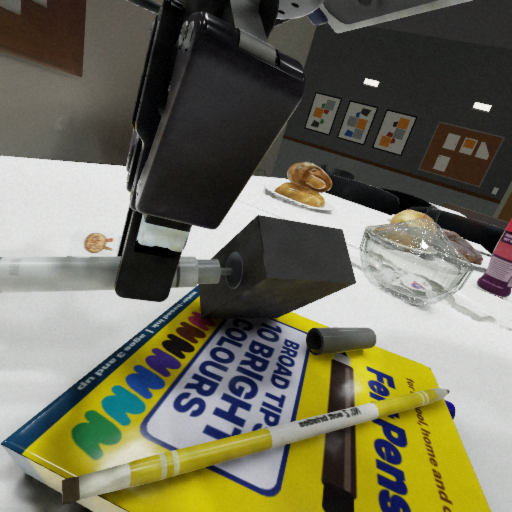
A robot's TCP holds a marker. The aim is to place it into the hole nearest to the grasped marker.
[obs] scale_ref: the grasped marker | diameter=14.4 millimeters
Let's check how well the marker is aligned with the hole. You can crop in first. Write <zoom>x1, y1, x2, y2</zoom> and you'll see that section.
<zoom>170, 220, 270, 320</zoom>
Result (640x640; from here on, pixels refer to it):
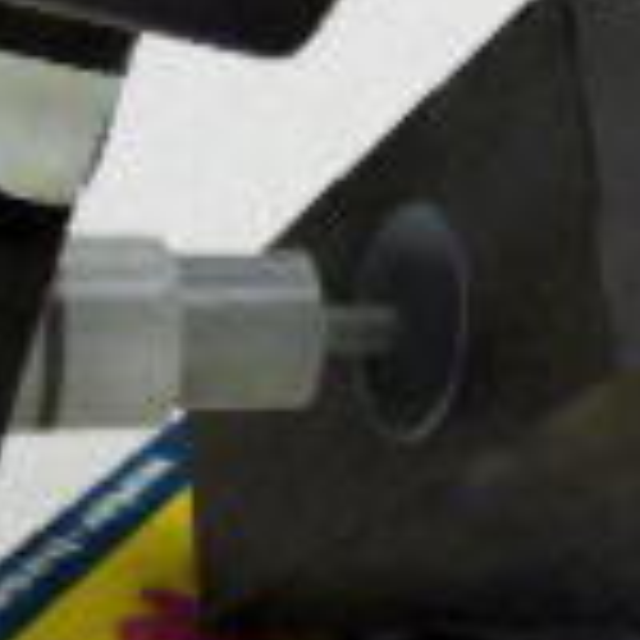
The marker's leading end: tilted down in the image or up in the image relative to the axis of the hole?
Up
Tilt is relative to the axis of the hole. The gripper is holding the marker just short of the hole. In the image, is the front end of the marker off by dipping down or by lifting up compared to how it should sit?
up
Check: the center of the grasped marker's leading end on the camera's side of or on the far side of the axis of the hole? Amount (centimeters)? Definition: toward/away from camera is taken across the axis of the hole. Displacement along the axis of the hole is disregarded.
0.02 cm to the camera's side
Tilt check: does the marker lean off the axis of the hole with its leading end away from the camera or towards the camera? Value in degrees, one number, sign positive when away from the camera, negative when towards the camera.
-8.6
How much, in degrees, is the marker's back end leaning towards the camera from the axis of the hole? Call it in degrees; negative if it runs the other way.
-8.6
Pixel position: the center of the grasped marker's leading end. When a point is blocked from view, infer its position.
(400, 327)
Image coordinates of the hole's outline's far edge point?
(358, 318)
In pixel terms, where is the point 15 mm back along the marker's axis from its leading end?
(208, 331)
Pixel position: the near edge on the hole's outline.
(462, 325)
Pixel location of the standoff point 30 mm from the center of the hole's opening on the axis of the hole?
(29, 295)
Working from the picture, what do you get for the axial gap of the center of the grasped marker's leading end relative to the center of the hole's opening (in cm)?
0.07
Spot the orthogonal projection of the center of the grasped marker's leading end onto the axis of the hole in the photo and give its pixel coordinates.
(399, 320)
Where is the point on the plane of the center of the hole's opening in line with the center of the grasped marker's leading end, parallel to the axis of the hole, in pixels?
(408, 328)
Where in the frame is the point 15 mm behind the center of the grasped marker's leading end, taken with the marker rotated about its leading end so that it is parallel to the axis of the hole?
(219, 315)
